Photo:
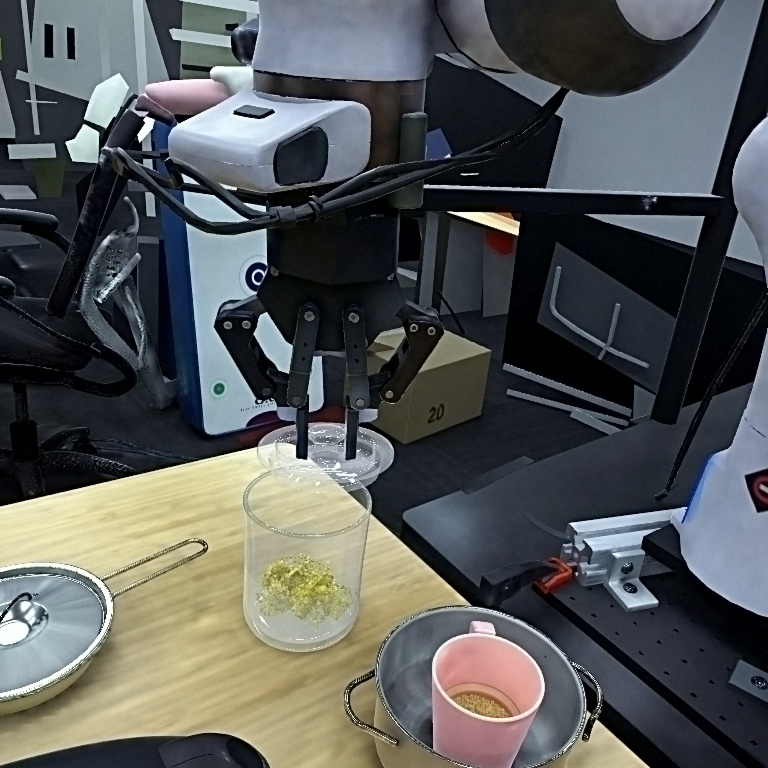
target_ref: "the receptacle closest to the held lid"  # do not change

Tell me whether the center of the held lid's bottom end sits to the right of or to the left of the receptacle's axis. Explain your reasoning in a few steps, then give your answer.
Bottom at [325, 470], receptacle at [308, 497]
Gap along the axis ≈ 23.4 mm
Pushed straight in, it lands at [323, 500]
Its miss has a component of 15.0 px to the right
Scale that way ≈ 1.5 px/mm
Offset = 15.0 / 1.5 = 10.0 mm
So: Right
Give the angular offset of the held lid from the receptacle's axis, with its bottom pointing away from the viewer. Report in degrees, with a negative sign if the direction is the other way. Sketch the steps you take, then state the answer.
Bottom at [325, 470]
20 mm back along its center line: [326, 442]
If it were straight, that would be at [327, 444]
The difference has a component of 2.0 px away from the viewer
At about 0.75 px/mm, that's 2.0 / 0.75 = 2.7 mm
Its top leans asin(2.7 / 20) = 8° that way, so its bottom points toward the viewer
So: -8
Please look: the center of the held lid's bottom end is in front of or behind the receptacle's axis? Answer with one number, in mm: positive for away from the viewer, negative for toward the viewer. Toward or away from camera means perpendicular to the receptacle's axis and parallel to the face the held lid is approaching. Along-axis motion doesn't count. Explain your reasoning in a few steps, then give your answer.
Bottom at [325, 470], receptacle at [308, 497]
Gap along the axis ≈ 23.4 mm
Pushed straight in, it lands at [323, 500]
Its miss has a component of 2.4 px toward the viewer
Scale that way ≈ 0.83 px/mm
Offset = 2.4 / 0.83 = 2.9 mm
So: -2.9
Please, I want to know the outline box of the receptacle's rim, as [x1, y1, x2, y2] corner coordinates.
[247, 466, 367, 533]
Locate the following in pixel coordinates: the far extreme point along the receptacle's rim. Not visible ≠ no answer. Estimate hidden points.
[310, 466]
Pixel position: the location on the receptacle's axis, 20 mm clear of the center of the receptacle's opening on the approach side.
[309, 472]
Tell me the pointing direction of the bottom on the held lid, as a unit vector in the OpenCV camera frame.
[-0.06, 0.96, 0.28]
